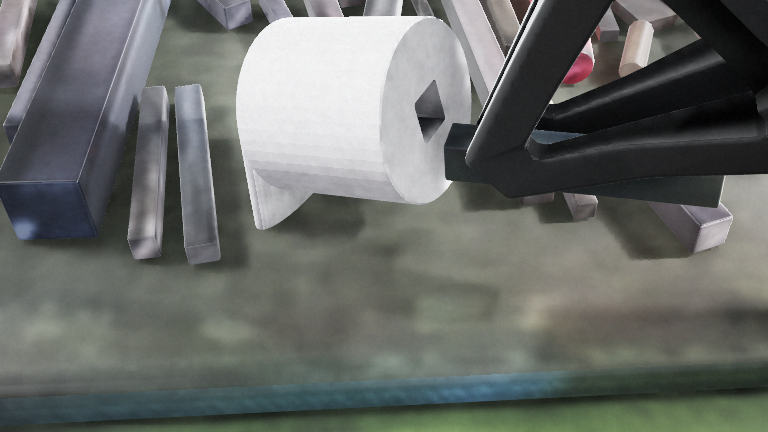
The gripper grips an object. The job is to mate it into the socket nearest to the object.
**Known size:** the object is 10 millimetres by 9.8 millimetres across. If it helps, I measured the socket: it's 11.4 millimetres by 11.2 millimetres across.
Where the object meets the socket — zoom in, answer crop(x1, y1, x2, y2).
crop(300, 20, 560, 280)
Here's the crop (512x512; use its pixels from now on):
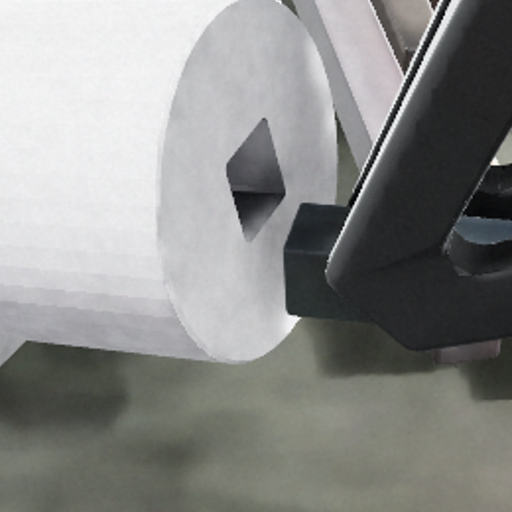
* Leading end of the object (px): (291, 258)
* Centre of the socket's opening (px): (256, 180)
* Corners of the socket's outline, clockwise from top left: (265, 114), (286, 194), (247, 247), (223, 166)
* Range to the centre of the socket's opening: 20.8 cm
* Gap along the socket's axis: 5.7 mm
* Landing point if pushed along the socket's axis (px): (249, 255)
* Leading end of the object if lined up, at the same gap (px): (299, 183)
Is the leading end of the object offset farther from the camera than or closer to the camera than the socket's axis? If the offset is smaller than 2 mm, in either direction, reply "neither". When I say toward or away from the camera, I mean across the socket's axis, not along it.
neither
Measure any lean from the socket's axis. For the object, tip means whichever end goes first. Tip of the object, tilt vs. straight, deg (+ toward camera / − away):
16.2°
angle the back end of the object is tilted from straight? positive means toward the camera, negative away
-16.2°
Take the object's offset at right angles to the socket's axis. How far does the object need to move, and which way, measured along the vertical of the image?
8.7 mm toward the top
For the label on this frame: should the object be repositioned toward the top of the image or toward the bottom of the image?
Top
